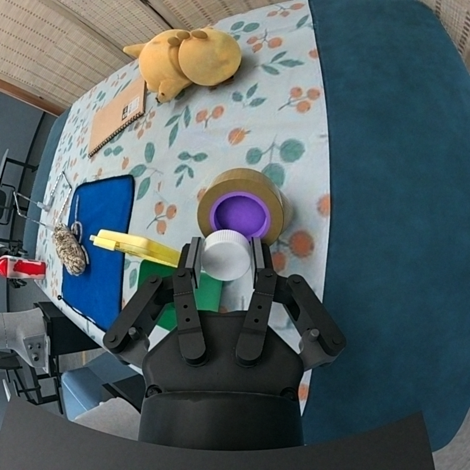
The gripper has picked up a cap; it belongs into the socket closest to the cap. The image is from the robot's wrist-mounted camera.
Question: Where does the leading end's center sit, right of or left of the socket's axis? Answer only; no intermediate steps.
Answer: left
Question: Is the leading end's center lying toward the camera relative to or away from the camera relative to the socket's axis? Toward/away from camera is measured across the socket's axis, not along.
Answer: away
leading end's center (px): [226, 250]
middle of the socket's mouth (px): [239, 220]
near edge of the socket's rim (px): [245, 196]
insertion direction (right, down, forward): [0.10, -0.51, 0.85]
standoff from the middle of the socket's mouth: 2.5 mm
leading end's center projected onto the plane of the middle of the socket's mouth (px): [226, 248]
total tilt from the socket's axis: 6.0°
